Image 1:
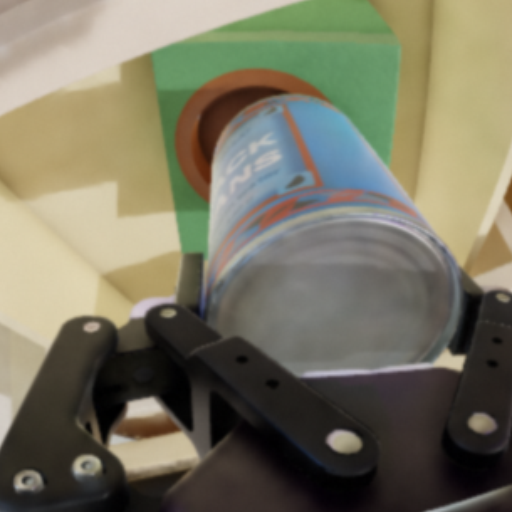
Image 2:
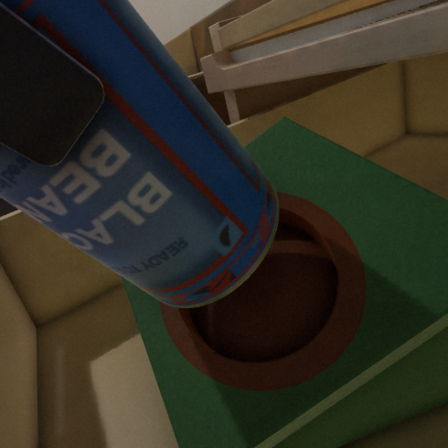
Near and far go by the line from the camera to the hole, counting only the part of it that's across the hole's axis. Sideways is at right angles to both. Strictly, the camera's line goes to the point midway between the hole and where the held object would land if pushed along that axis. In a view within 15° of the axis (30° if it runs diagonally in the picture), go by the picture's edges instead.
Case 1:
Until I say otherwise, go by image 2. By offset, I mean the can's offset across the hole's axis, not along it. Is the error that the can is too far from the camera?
Yes

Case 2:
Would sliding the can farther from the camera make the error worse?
Yes

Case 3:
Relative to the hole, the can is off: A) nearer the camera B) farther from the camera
B

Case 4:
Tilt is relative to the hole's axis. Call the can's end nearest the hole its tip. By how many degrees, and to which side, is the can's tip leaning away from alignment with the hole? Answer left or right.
7.5 degrees, right

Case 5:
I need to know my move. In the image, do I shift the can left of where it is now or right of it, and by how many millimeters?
Right of it, 3.9 mm

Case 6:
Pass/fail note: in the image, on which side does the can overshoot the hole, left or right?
Left

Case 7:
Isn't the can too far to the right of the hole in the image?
No

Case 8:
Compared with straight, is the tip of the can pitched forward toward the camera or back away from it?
The tip is pitched forward toward the camera.
